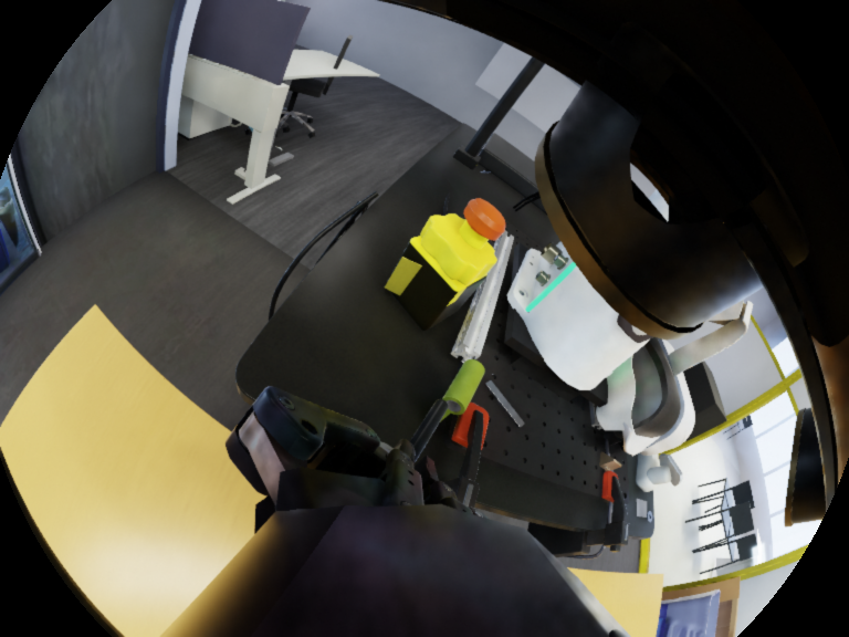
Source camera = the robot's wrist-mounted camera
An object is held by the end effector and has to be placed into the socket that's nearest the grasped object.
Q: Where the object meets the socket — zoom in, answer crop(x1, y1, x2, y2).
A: crop(360, 360, 480, 480)
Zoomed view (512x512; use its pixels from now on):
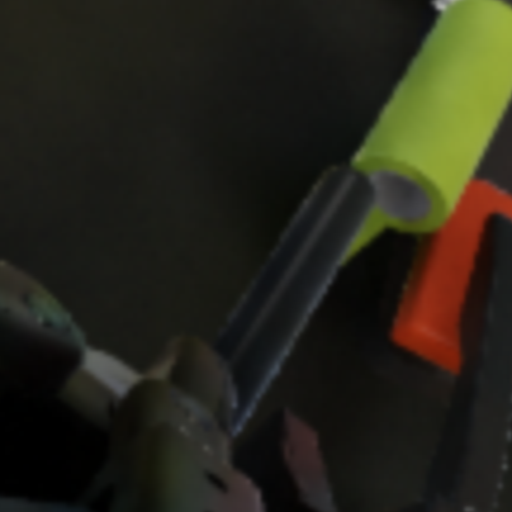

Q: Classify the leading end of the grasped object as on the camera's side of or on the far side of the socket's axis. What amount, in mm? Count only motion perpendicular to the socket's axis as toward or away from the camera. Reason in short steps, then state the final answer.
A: Leading end at (355, 179), socket at (397, 195)
Gap along the axis ≈ 2.8 mm
Pushed straight in, it lands at (362, 168)
Its miss has a component of 7.0 px towards the camera
Scale that way ≈ 3.51 px/mm
Offset = 7.0 / 3.51 = 2.0 mm
=> 2.0 mm to the camera's side

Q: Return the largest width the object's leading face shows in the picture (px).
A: 55

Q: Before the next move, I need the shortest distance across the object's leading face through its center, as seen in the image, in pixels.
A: 33

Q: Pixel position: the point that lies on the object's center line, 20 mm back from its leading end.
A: (301, 266)

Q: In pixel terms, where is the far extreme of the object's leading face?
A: (347, 194)

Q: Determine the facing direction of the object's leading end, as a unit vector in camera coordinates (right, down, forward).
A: [0.45, -0.50, 0.74]

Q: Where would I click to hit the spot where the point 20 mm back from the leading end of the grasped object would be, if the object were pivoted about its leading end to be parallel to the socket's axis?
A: (301, 268)
